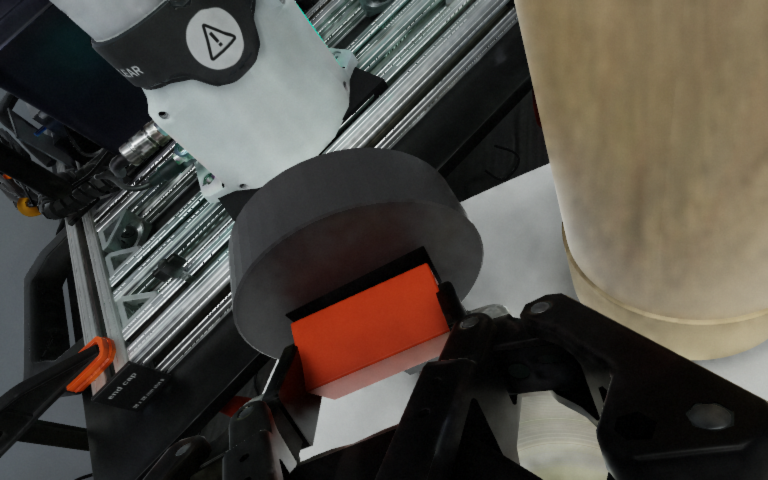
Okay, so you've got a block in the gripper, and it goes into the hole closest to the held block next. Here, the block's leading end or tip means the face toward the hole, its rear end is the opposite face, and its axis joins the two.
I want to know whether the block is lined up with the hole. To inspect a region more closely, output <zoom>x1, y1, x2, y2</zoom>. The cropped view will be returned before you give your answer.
<zoom>250, 160, 510, 420</zoom>
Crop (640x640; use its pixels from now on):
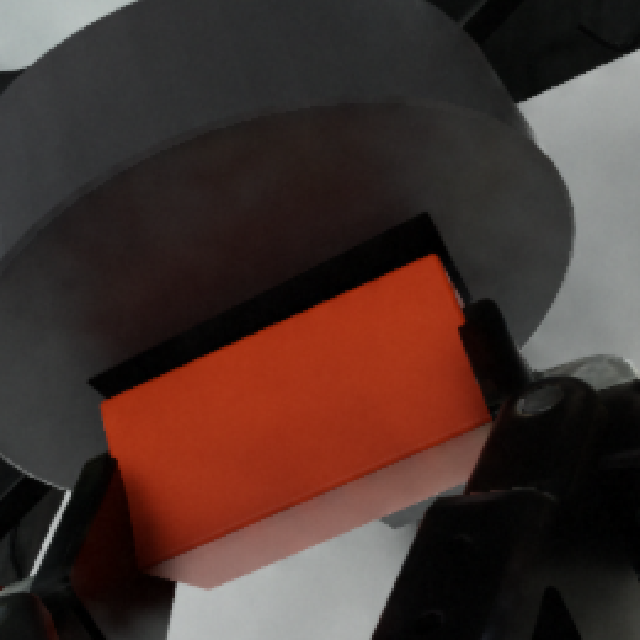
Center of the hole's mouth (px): (288, 338)
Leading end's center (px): (291, 353)
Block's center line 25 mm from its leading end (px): (337, 494)
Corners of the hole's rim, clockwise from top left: (84, 381), (427, 210), (473, 300), (170, 449)
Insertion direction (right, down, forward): [-0.30, -0.70, 0.65]
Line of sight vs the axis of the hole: 56°
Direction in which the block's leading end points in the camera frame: [-0.31, -0.80, 0.52]
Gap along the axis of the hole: 4.4 mm
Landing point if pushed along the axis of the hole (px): (284, 332)
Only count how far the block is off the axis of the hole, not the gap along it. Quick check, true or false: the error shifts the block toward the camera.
True
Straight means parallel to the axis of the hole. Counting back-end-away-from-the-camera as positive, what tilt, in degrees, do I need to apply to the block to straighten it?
-10 degrees
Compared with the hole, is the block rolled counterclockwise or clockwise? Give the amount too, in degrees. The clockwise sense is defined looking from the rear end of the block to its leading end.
0°
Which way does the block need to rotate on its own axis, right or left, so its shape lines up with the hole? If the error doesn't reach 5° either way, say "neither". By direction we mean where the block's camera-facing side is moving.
neither
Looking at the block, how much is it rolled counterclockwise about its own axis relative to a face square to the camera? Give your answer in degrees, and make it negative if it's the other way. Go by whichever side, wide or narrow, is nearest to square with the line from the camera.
13
